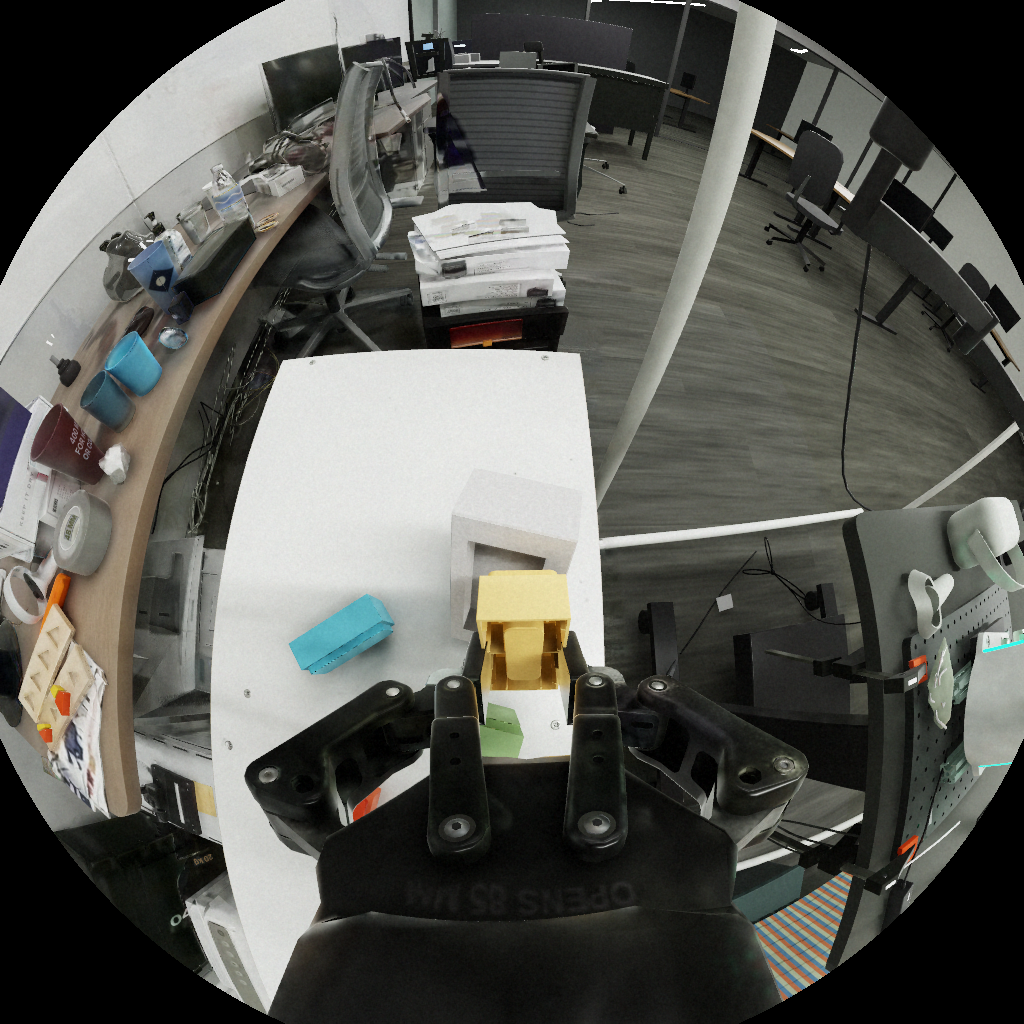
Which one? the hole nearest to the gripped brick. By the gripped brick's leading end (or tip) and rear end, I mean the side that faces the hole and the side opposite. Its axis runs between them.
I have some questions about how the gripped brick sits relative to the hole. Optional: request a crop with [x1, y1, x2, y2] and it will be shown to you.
[410, 480, 670, 740]
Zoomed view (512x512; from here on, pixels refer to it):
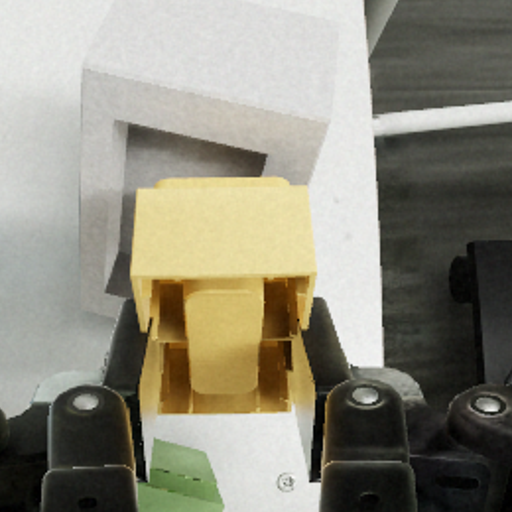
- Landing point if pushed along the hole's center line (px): (227, 239)

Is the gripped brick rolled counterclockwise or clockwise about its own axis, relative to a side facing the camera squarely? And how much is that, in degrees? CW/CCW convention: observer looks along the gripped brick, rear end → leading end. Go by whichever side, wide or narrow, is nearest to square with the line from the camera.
0°

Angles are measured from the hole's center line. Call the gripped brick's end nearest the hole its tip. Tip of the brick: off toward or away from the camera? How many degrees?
Toward, 2°
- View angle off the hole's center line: 53°

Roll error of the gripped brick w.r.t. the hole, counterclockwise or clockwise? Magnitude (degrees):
8° counterclockwise
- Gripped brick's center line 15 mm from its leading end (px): (223, 320)

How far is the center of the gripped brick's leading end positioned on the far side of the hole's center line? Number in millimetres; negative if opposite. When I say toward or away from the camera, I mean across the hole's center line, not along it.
-2.9

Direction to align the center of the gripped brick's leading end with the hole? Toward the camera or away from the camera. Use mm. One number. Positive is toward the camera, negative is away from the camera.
-2.9
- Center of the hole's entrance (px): (175, 234)
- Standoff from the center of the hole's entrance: 6.2 mm
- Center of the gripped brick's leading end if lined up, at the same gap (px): (169, 255)
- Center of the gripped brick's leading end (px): (222, 261)
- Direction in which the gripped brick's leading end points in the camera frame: [0.00, -0.66, 0.75]

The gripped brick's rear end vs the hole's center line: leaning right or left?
Right

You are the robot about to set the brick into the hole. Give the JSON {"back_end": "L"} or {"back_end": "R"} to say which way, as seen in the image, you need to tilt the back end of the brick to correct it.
{"back_end": "L"}
